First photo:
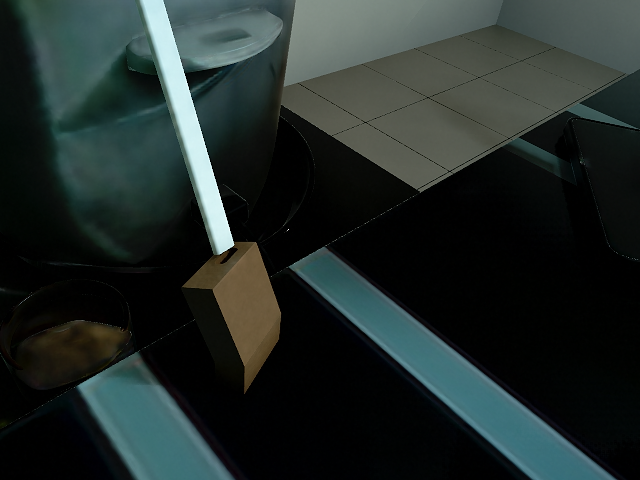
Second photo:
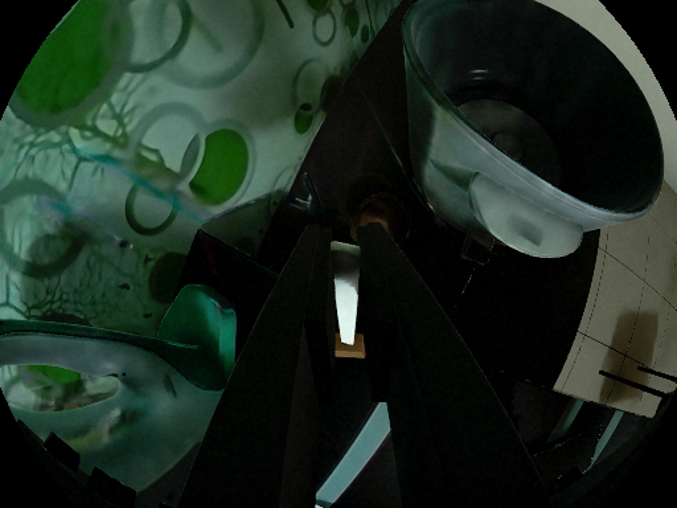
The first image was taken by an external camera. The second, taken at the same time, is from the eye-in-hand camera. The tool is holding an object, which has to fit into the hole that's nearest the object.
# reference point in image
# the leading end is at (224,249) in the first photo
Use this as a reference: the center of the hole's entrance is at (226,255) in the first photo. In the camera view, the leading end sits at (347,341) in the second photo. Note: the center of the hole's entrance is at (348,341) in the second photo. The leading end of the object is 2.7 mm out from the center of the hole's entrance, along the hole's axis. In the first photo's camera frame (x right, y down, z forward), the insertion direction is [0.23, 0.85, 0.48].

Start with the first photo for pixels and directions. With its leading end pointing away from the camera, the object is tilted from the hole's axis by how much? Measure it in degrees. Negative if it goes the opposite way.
-6

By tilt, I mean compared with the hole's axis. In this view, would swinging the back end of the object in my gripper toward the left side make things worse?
No

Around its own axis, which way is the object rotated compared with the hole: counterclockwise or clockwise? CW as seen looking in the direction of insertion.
clockwise

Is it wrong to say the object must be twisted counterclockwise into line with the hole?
No

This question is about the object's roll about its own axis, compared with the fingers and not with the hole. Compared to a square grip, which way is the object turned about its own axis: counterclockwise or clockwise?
clockwise
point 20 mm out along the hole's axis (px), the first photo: (205,201)
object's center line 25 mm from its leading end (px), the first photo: (201,175)
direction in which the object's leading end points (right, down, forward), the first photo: [0.20, 0.90, 0.38]
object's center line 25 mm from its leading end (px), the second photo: (347,332)
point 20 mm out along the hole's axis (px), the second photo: (344,334)
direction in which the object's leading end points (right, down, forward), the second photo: [0.04, 0.52, 0.85]
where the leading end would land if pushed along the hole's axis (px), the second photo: (347,342)
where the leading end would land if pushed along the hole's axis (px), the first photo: (226,256)
